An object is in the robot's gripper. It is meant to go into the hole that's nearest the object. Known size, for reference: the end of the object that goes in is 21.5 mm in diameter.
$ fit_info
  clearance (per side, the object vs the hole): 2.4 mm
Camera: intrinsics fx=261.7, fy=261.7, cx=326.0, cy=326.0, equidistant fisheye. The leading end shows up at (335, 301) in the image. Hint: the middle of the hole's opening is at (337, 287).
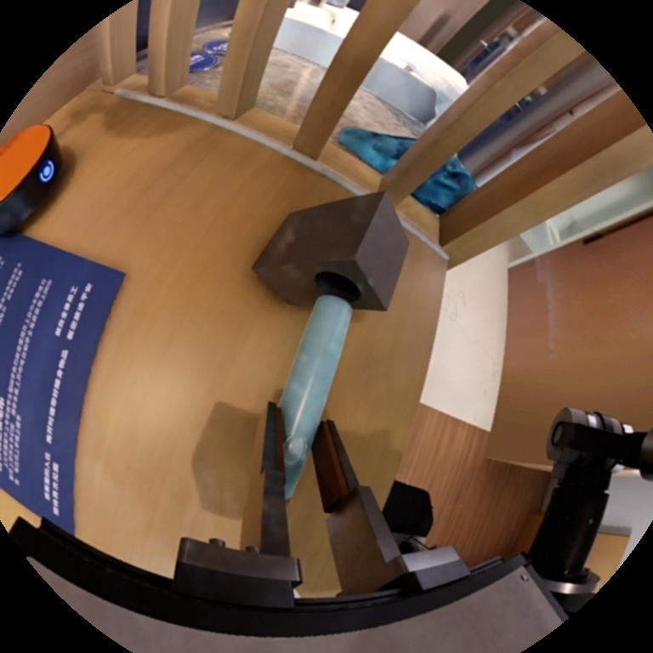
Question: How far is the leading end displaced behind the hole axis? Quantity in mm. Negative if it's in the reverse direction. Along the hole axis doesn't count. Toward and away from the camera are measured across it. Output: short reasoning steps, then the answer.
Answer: Leading end at (335, 301), hole at (337, 287)
Gap along the axis ≈ 5.3 mm
Pushed straight in, it lands at (339, 293)
Its miss has a component of 4.4 px away from the viewer
Scale that way ≈ 0.89 px/mm
Offset = 4.4 / 0.89 = 4.9 mm
So: 4.9
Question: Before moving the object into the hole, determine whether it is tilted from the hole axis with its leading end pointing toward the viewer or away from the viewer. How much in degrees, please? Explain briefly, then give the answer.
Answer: If it were straight, the object would be seen about 64° from end-on
It's seen about 71° from end-on
Its tail end leans 71 - 64 = 7° away from the viewer, so its leading end points toward the viewer
So: Toward, 7°
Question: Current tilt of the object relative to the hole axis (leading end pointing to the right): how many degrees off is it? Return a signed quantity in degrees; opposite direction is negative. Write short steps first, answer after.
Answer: Leading end at (335, 301)
50 mm back along its center line: (306, 391)
If it were straight, that would be at (296, 387)
The difference has a component of 11.2 px to the right
At about 2.04 px/mm, that's 11.2 / 2.04 = 5.5 mm
Its tail end leans asin(5.5 / 50) = 6° that way, so its leading end points to the left
So: -6
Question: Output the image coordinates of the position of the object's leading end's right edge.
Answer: (352, 307)
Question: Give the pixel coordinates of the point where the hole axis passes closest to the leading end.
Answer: (333, 295)
